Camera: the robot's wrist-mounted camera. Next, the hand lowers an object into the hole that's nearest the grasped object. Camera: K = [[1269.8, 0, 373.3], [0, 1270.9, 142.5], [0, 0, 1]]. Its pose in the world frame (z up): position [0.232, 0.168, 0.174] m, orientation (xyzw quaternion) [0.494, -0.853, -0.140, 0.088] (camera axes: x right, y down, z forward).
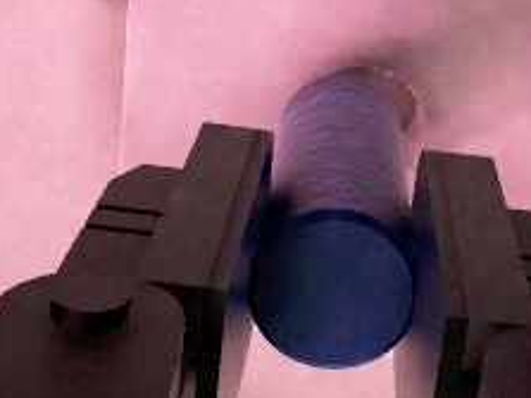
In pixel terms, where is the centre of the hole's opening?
(360, 128)
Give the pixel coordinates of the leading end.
(338, 134)
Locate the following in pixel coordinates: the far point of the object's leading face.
(338, 192)
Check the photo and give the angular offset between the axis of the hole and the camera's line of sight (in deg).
18 deg
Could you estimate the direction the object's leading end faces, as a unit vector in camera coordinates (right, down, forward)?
[-0.02, -0.29, 0.96]
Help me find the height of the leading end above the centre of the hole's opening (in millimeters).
4 mm
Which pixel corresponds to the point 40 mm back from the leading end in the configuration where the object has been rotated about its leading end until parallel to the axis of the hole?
(333, 269)
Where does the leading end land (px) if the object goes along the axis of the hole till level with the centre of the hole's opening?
(339, 125)
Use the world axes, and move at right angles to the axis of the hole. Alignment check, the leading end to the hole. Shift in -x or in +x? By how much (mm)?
-x, 2 mm
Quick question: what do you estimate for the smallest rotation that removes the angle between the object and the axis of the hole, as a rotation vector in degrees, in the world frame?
[-1, -2, 0]
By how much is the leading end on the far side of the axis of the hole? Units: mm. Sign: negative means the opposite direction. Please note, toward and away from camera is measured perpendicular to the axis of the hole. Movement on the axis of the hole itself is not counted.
0
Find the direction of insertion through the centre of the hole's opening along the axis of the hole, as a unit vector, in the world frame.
[0.00, 0.00, -1.00]
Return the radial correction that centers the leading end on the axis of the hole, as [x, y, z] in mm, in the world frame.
[-1.8, -2.1, 0.0]
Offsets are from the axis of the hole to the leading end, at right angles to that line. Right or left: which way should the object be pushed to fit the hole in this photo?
It should be pushed to the right.
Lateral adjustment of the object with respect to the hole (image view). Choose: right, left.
Right
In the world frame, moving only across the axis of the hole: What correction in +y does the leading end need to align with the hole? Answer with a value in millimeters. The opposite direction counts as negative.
-2
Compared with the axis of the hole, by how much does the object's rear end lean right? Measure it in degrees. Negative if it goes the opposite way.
0
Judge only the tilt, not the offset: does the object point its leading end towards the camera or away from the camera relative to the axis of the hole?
Away
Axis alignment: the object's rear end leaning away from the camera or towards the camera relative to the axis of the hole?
Towards
